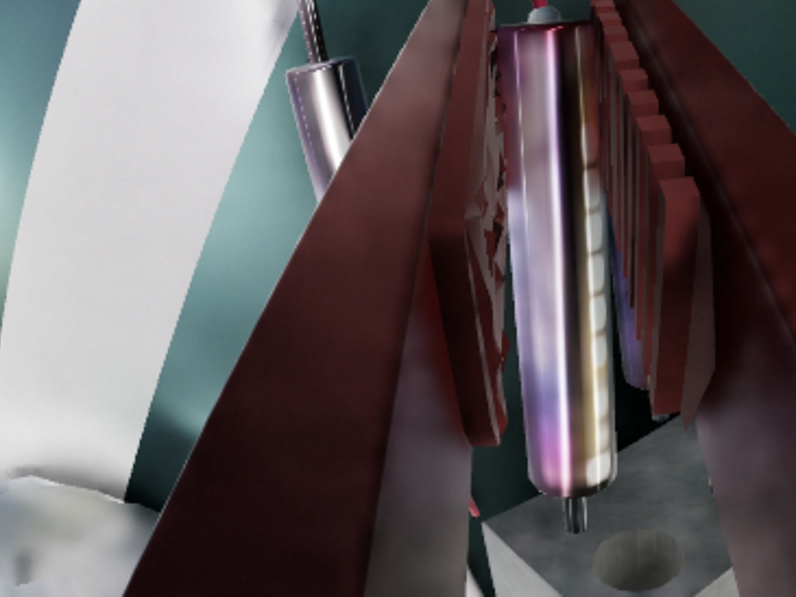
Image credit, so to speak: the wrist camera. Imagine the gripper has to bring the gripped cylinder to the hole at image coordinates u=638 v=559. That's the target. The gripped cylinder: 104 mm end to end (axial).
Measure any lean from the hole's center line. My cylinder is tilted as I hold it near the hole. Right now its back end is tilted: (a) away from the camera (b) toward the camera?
a
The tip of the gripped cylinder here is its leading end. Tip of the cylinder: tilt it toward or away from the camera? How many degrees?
Away, 4°
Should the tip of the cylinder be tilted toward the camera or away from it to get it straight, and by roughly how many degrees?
Away from the camera, 4°
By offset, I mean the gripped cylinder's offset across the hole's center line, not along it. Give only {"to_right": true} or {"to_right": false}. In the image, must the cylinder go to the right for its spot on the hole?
{"to_right": true}
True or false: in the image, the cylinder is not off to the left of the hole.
False
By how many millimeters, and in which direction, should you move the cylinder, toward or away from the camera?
2 mm toward the camera
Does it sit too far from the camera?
Yes.
